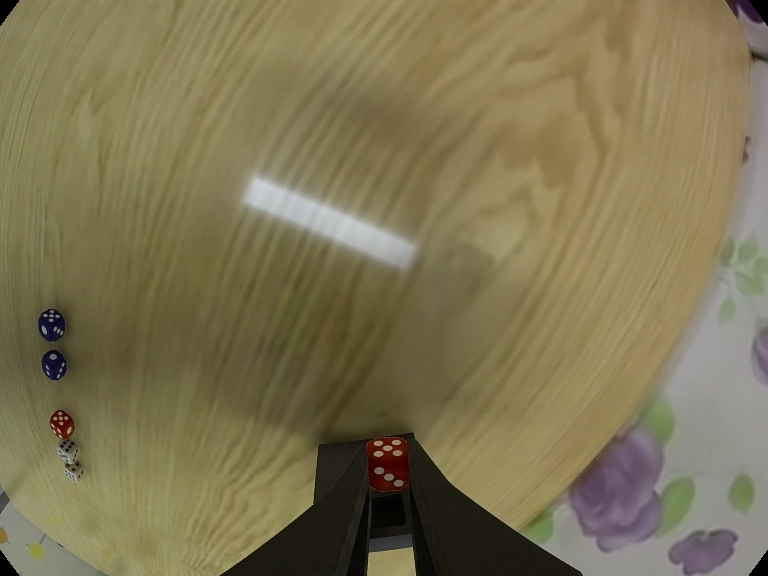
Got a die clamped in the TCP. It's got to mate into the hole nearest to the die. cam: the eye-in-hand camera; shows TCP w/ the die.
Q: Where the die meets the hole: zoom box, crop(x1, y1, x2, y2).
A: crop(330, 420, 480, 570)
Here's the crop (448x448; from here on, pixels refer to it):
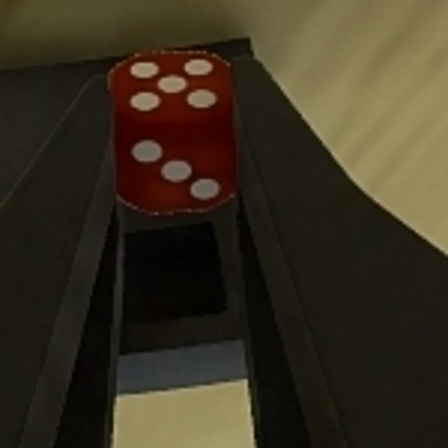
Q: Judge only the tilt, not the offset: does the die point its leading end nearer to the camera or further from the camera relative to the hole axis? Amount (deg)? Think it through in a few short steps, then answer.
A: Leading end at (175, 175)
10 mm back along its center line: (173, 110)
If it were straight, that would be at (164, 122)
The difference has a component of 11.1 px further from the camera
At about 6.63 px/mm, that's 11.1 / 6.63 = 1.7 mm
Its tail end leans asin(1.7 / 10) = 10° that way, so its leading end points nearer to the camera
Final answer: 10 deg nearer
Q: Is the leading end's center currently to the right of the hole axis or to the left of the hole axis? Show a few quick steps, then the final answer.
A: Leading end at (175, 175), hole at (163, 272)
Gap along the axis ≈ 17.2 mm
Pushed straight in, it lands at (190, 251)
Its miss has a component of 31.6 px to the right
Scale that way ≈ 7.99 px/mm
Offset = 31.6 / 7.99 = 4.0 mm
Final answer: Right
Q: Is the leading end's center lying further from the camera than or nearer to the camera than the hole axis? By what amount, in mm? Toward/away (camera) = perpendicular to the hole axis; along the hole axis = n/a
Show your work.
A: Leading end at (175, 175), hole at (163, 272)
Gap along the axis ≈ 17.2 mm
Pushed straight in, it lands at (190, 251)
Its miss has a component of 15.8 px further from the camera
Scale that way ≈ 6.25 px/mm
Offset = 15.8 / 6.25 = 2.5 mm
Final answer: 2.5 mm further
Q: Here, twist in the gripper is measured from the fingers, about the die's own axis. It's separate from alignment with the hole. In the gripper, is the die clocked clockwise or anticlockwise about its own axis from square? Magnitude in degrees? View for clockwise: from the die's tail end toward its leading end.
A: 2 deg anticlockwise
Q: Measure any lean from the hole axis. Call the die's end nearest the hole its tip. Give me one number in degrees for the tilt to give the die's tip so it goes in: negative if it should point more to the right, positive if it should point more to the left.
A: -7°
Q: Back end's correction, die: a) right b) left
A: b
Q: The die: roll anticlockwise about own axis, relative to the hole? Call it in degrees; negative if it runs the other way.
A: -3
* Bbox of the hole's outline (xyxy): [102, 220, 228, 326]
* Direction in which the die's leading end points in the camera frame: [0.03, 0.99, 0.14]
